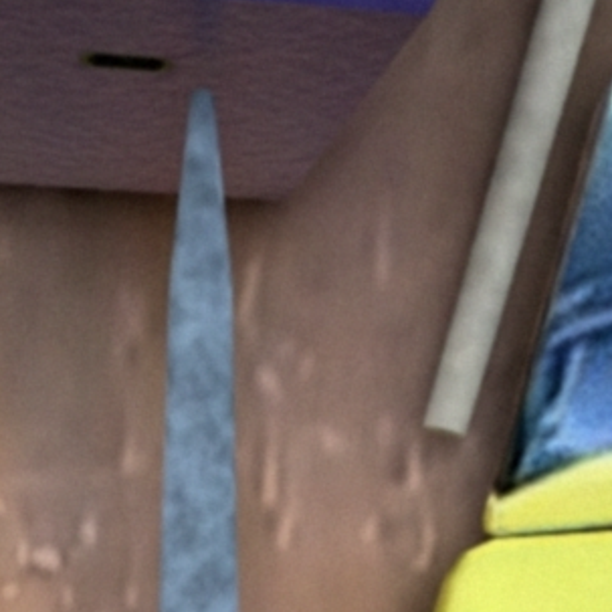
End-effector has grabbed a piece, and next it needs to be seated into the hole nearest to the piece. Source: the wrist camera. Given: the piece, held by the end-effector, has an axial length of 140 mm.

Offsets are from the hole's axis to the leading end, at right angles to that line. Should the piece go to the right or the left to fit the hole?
It should go to the left.

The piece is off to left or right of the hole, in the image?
Right

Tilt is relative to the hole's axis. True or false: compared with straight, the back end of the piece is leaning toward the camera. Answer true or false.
true
